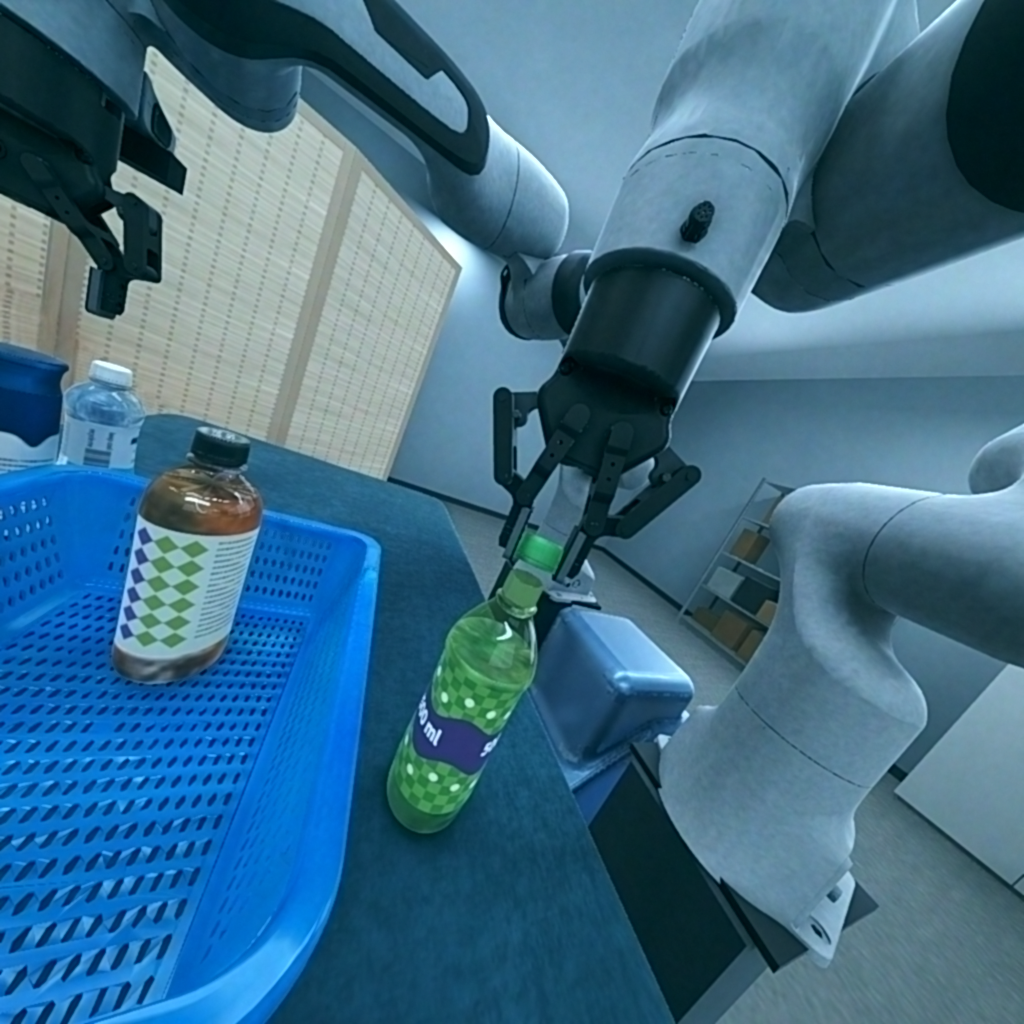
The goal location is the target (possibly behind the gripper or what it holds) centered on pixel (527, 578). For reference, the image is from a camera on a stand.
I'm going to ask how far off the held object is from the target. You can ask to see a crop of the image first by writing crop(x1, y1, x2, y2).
crop(480, 510, 580, 610)
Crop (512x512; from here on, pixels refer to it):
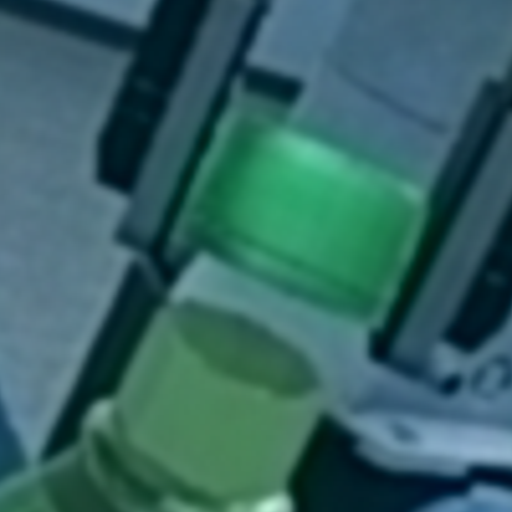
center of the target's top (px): (243, 350)
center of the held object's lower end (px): (274, 280)
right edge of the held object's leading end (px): (381, 330)
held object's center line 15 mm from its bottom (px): (321, 176)
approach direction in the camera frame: [-0.41, 0.89, 0.20]
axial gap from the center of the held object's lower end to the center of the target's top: 9.5 mm
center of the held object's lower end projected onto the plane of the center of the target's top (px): (244, 341)
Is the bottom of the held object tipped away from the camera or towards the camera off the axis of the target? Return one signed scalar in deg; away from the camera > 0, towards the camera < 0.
-15
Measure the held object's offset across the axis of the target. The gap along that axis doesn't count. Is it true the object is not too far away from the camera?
No
